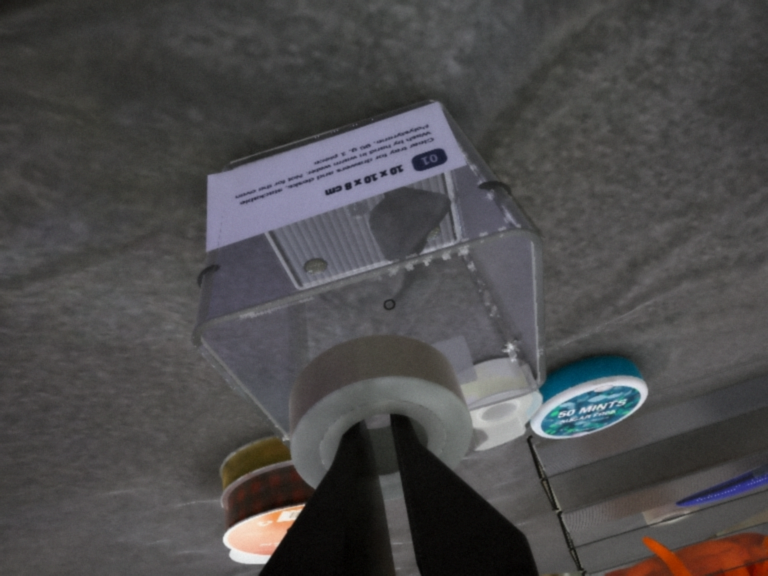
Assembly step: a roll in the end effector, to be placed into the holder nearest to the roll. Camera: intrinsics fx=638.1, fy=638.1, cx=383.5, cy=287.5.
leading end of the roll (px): (375, 399)
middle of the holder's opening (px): (395, 365)
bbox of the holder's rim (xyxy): [190, 229, 540, 456]
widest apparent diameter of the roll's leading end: 171 px
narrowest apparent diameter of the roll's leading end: 120 px
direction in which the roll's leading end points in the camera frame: [-0.14, -0.58, 0.80]
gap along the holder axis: 10.8 mm
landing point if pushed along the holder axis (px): (368, 370)
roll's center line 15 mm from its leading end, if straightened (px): (384, 443)
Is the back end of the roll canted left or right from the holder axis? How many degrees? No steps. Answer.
left, 1°
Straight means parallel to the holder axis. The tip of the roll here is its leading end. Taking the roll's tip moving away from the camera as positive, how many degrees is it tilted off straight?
17°
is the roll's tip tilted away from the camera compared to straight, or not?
yes
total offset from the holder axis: 8.9 mm
